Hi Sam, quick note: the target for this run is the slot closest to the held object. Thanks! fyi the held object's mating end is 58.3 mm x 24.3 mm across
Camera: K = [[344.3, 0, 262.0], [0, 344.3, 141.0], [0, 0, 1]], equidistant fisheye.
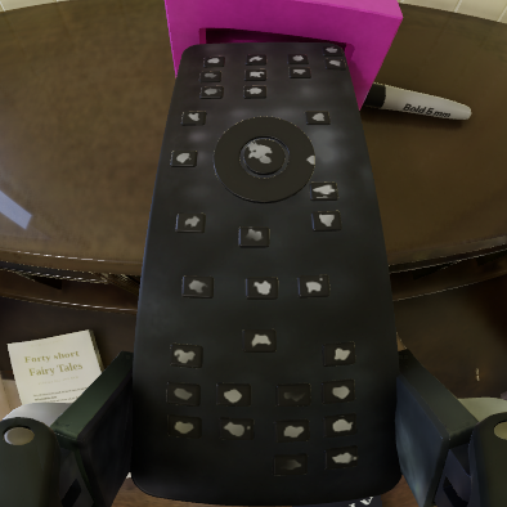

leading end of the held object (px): (263, 63)
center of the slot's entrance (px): (274, 57)
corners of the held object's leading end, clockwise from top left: (188, 43), (337, 41), (329, 84), (197, 85)
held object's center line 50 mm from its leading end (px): (264, 179)
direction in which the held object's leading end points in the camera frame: [-0.01, -0.81, 0.58]
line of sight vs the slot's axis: 44°
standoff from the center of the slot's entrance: 4.7 mm
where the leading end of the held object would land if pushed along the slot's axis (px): (264, 55)
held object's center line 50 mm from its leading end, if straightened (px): (250, 183)

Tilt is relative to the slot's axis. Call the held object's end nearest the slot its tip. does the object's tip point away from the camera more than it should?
yes

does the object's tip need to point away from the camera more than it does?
no

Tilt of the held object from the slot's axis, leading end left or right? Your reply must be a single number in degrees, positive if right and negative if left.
-5

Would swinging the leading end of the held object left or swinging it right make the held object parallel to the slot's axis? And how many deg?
right, 5°

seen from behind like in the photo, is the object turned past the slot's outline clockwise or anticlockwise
anticlockwise

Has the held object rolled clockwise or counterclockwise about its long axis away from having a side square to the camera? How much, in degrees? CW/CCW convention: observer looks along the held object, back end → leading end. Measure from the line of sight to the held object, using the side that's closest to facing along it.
0°

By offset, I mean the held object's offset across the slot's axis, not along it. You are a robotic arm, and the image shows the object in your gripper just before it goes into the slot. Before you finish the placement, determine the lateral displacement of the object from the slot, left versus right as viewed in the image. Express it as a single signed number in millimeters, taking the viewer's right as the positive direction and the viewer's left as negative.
-4.1 mm
